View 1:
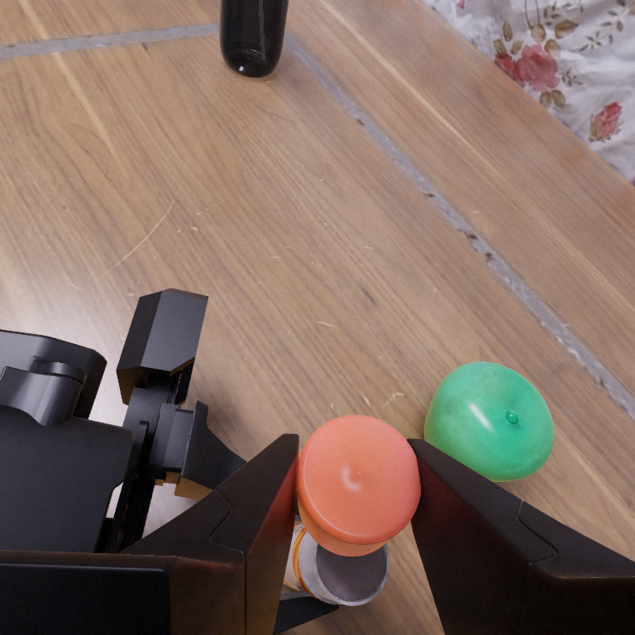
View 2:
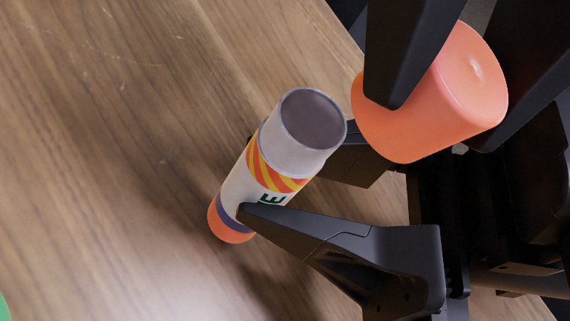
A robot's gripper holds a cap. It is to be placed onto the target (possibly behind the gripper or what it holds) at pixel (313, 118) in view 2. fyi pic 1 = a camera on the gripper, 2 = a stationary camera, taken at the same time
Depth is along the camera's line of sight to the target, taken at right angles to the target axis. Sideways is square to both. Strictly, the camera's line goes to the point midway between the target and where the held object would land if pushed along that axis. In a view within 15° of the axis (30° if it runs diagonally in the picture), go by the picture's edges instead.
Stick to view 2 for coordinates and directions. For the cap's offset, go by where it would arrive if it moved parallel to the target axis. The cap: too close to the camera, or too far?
Too close

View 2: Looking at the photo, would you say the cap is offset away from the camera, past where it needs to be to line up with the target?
No

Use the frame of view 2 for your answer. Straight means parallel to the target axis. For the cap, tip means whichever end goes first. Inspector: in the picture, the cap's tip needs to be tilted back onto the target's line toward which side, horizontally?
Right

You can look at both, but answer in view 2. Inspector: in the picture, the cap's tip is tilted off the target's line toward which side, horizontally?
Left

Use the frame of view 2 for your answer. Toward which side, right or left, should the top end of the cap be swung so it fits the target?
left

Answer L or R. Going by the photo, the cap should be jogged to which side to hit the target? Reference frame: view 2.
L
